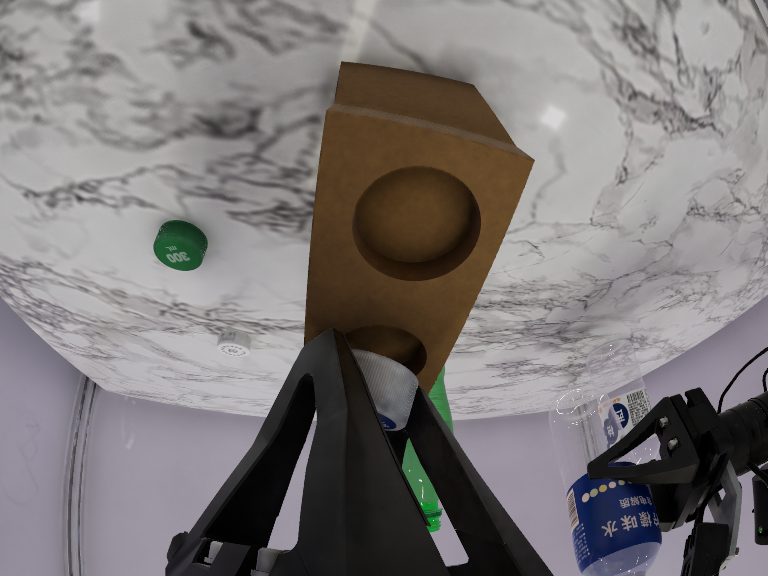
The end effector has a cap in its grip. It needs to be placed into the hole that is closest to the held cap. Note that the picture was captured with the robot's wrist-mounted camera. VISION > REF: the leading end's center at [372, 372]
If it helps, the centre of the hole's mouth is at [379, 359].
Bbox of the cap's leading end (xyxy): [328, 348, 418, 391]
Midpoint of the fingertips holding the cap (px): [372, 377]
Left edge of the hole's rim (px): [332, 357]
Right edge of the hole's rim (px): [426, 360]
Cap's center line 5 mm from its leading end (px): [368, 385]
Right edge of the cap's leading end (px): [418, 384]
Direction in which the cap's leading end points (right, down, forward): [0.28, -0.77, 0.58]
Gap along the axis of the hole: 5.9 mm
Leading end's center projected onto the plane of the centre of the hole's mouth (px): [373, 358]
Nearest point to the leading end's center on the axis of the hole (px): [378, 373]
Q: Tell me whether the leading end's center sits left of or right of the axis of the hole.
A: Left
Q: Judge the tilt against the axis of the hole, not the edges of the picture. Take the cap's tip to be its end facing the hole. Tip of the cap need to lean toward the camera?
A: No
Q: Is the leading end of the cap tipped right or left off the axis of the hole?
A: Right
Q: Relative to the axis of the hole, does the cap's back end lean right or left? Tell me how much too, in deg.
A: Left, 14.9°
